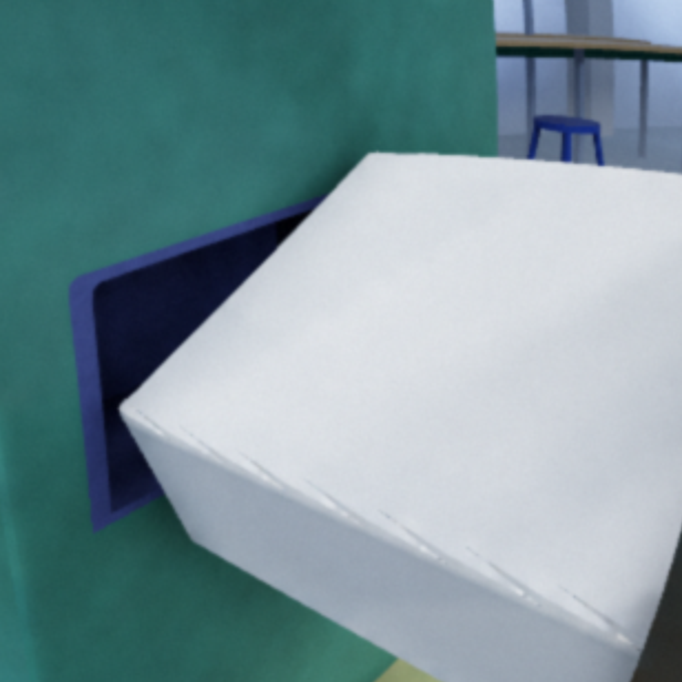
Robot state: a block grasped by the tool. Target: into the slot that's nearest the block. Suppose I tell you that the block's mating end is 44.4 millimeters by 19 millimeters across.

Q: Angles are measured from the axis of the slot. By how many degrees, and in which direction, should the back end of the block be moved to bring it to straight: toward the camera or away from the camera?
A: 4°, away from the camera
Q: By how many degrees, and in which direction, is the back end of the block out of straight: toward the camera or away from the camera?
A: 4°, toward the camera
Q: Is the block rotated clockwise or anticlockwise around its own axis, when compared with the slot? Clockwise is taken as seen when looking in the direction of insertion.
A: Anticlockwise
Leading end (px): (288, 330)
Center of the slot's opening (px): (275, 327)
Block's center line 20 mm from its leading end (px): (453, 370)
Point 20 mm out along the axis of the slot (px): (436, 381)
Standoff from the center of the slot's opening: 2 mm
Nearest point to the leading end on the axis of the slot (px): (290, 332)
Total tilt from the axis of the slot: 5°
